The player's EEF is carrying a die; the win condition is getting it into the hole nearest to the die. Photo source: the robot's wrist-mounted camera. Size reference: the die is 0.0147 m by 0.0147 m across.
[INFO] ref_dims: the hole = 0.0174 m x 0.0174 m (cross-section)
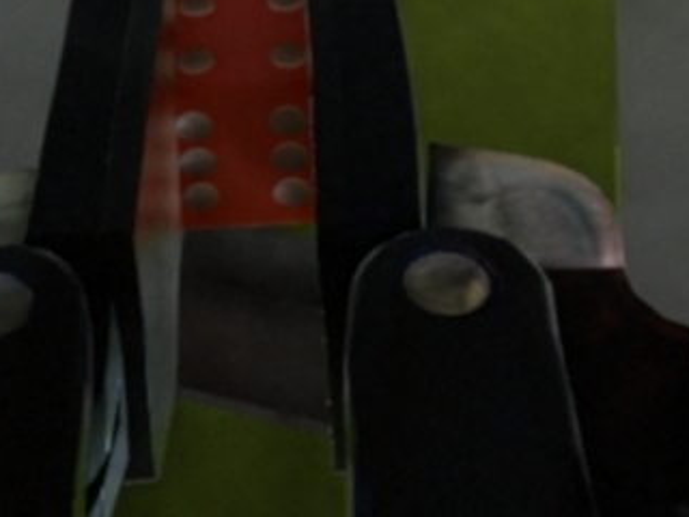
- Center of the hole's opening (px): (265, 317)
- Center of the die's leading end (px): (248, 167)
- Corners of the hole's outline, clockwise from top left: (188, 215), (370, 261), (349, 429), (150, 378)
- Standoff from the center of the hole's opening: 15 mm
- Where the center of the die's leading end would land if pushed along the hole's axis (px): (218, 272)
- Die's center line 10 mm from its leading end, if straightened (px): (270, 90)

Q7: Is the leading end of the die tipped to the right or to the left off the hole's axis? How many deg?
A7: Right, 15.8°

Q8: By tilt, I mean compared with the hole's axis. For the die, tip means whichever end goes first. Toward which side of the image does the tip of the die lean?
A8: Right

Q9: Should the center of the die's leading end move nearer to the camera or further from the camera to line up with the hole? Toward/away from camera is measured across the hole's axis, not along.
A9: Nearer

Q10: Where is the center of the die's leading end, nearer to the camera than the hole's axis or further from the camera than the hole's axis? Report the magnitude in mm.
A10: Further, 3 mm

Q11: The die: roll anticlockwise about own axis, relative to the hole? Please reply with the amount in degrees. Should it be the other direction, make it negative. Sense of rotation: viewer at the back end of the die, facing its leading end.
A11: +9.5

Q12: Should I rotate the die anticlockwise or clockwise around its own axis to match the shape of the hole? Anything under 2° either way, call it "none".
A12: Clockwise

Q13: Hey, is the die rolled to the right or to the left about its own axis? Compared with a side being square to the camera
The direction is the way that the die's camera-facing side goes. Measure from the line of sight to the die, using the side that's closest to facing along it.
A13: Left

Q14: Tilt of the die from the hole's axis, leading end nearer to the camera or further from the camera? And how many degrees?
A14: Nearer, 6.0°

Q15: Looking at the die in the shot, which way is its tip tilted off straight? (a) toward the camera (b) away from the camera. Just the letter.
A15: a

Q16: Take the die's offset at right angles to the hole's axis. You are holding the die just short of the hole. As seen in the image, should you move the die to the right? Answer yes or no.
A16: Yes
